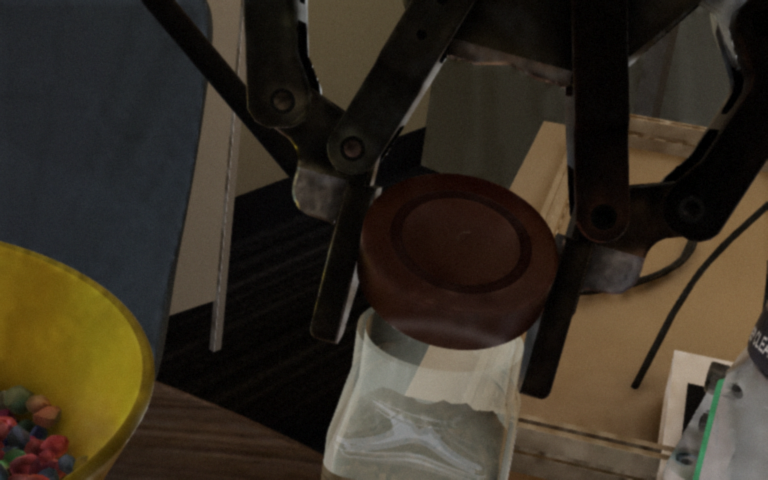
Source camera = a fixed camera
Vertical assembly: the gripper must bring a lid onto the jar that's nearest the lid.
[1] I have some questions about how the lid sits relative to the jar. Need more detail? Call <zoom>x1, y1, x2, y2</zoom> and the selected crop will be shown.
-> <zoom>300, 130, 600, 430</zoom>
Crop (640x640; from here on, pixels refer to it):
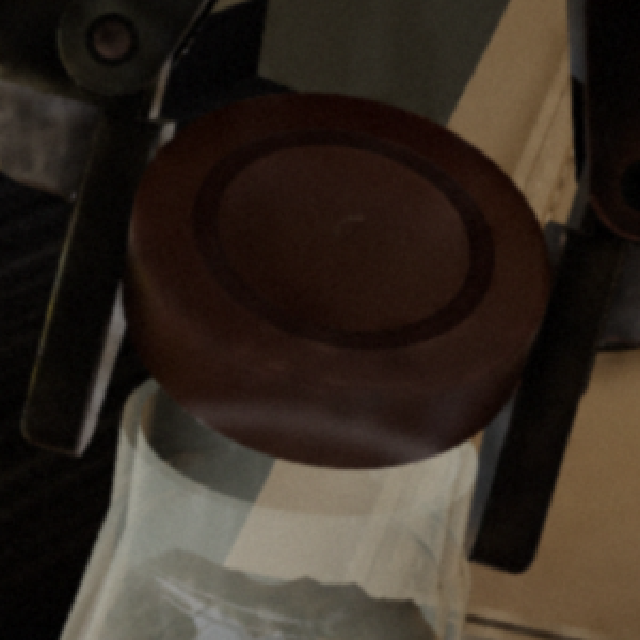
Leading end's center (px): [323, 312]
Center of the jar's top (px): [300, 437]
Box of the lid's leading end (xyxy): [121, 168, 524, 471]
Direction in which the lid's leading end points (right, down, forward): [-0.14, 0.69, 0.71]
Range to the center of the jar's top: 30.9 cm
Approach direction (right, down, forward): [-0.12, 0.92, 0.38]
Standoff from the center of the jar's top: 11 mm
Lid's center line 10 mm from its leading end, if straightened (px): [337, 227]
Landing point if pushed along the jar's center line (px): [309, 406]
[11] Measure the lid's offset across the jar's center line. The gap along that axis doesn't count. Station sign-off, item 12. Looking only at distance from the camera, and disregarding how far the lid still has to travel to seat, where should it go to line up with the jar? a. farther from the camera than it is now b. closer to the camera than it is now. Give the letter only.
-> b
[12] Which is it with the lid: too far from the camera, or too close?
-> Too far from the camera, 8 mm.
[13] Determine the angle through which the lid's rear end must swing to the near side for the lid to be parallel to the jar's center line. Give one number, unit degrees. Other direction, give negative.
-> -23
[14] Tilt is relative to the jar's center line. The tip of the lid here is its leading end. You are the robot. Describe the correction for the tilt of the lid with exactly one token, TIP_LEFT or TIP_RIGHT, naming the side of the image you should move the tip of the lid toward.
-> TIP_RIGHT
